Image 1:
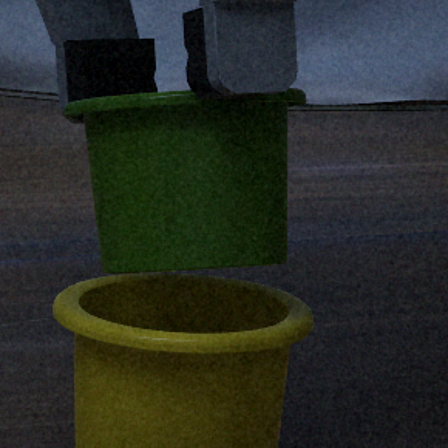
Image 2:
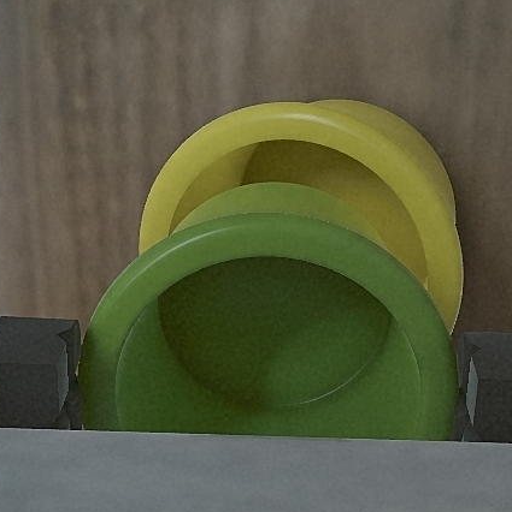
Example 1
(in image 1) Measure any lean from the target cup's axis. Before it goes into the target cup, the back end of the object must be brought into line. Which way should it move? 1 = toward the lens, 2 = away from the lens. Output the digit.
1
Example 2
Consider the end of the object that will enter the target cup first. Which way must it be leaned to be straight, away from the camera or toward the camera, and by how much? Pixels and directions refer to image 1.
Away from the camera, 13.3°
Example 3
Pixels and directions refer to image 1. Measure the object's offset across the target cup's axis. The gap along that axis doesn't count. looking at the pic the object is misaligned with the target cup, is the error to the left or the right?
to the right
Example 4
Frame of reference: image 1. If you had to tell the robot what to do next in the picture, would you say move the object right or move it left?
I'd say move it left.
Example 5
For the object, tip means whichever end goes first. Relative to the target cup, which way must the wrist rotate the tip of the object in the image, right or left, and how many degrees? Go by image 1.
Left, 6.5 degrees
